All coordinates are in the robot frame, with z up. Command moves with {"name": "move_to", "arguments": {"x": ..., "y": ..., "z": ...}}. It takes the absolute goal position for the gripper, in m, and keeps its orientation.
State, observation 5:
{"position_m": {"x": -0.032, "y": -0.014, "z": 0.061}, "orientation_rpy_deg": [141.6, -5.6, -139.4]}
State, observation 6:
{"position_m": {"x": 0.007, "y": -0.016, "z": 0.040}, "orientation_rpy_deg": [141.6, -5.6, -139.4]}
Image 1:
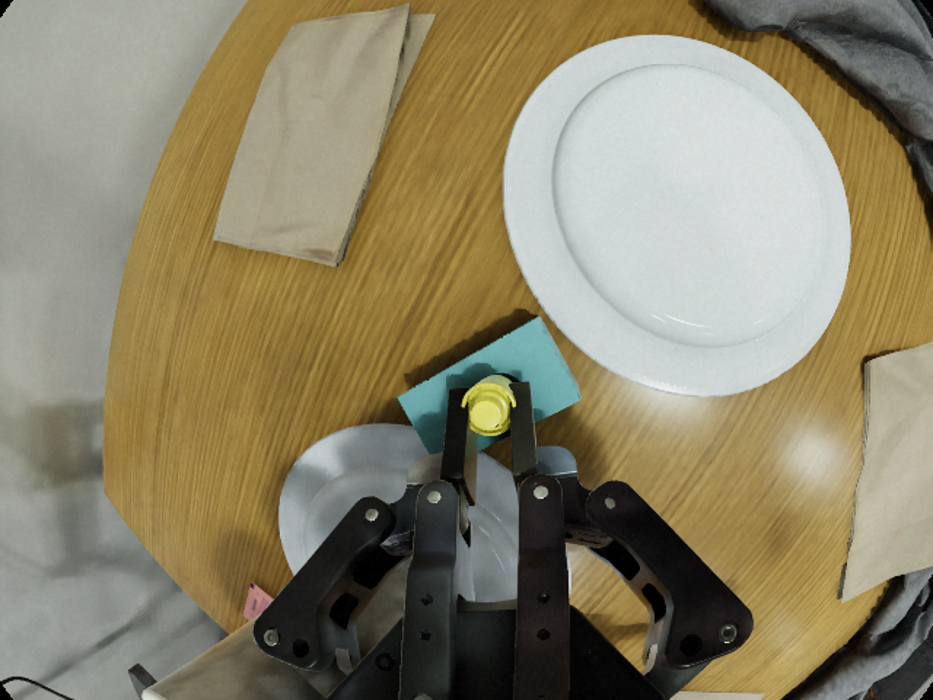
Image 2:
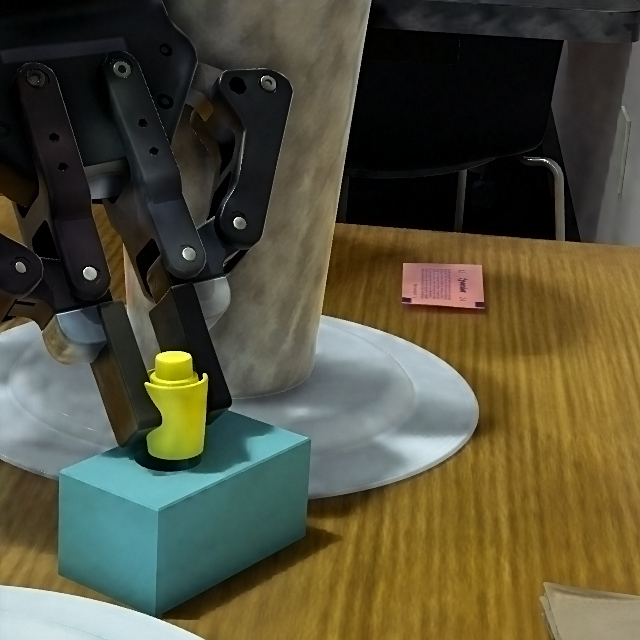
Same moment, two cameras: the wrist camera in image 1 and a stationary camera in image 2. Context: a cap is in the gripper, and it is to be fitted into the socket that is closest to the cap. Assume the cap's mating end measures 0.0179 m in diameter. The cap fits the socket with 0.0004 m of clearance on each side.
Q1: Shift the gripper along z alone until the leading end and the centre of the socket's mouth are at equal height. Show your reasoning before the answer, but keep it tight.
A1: Now at {"x": 0.007, "y": -0.016, "z": 0.040}
Move by {"x": 0.000, "y": 0.000, "z": -0.003}
x: 0.007 + 0.000 = 0.007
y: -0.016 + 0.000 = -0.016
z: 0.040 - 0.003 = 0.037
Answer: {"name": "move_to", "arguments": {"x": 0.007, "y": -0.016, "z": 0.037}}
